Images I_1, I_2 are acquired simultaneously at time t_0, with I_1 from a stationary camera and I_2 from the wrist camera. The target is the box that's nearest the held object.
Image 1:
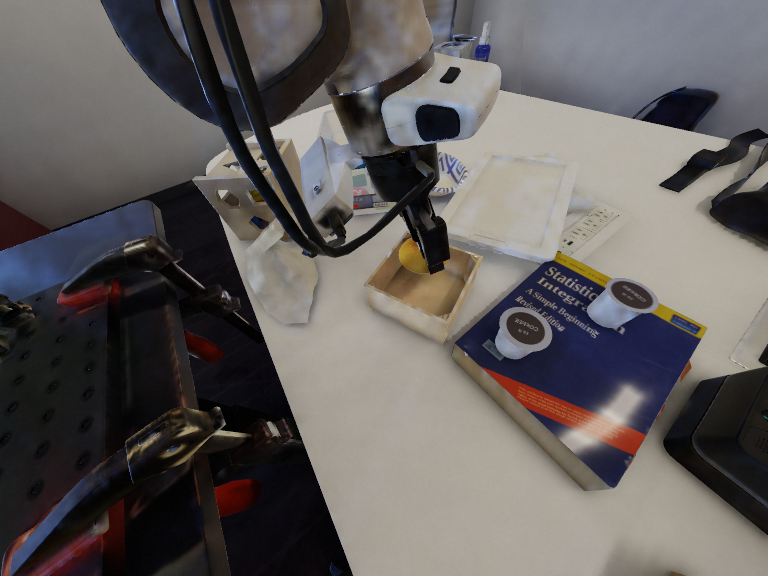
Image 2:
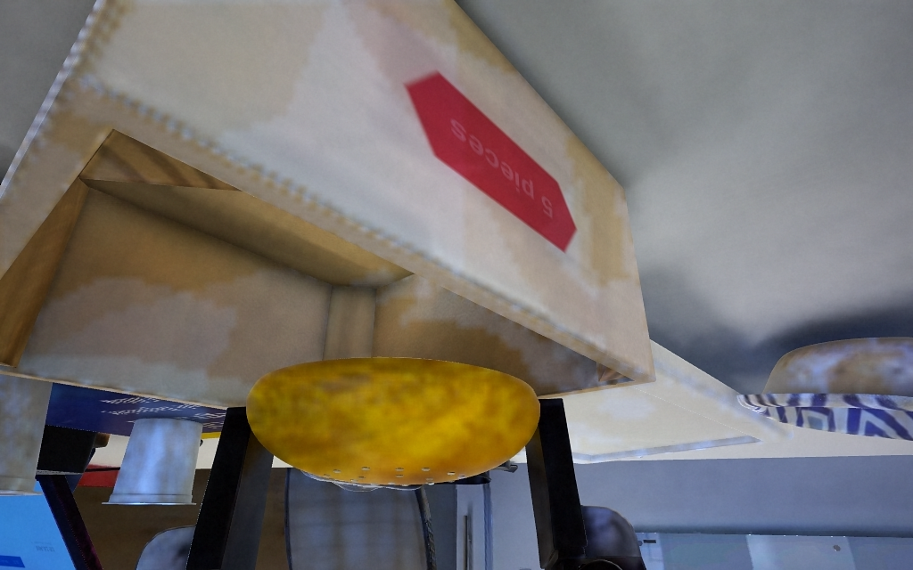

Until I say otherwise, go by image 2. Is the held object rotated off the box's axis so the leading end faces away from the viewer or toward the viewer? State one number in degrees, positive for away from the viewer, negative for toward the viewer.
+1
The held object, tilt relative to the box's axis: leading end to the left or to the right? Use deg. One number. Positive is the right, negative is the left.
-1
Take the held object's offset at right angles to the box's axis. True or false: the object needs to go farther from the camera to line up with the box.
False
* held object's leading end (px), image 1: [423, 256]
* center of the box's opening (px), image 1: [424, 270]
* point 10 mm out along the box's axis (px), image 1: [424, 266]
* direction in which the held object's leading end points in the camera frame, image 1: [0.10, 0.59, 0.80]
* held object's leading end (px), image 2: [398, 395]
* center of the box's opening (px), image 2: [303, 369]
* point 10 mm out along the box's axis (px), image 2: [296, 409]
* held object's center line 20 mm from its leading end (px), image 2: [394, 475]
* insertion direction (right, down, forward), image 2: [0.02, -0.90, 0.43]
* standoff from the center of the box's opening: 4.3 mm
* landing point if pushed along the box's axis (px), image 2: [399, 379]
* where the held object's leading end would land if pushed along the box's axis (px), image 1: [423, 257]
